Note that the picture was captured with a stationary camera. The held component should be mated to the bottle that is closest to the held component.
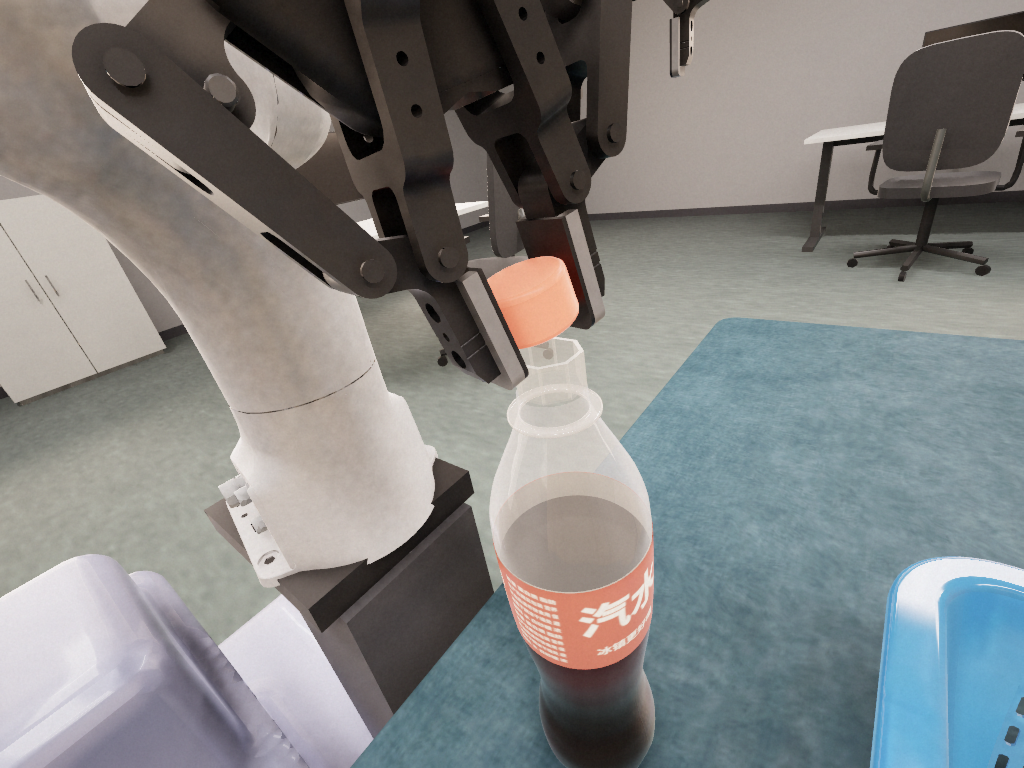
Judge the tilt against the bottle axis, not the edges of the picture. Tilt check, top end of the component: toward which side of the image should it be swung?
Right
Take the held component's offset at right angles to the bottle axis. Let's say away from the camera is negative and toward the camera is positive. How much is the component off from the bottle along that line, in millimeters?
-2.9 mm
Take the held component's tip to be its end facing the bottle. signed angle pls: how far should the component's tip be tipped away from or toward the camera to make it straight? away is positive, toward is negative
-5°
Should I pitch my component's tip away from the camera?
No.
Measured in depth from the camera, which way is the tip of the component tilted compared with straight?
Away from the camera
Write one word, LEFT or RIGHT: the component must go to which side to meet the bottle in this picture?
RIGHT
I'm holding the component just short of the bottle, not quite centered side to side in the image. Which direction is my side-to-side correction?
Rightward.
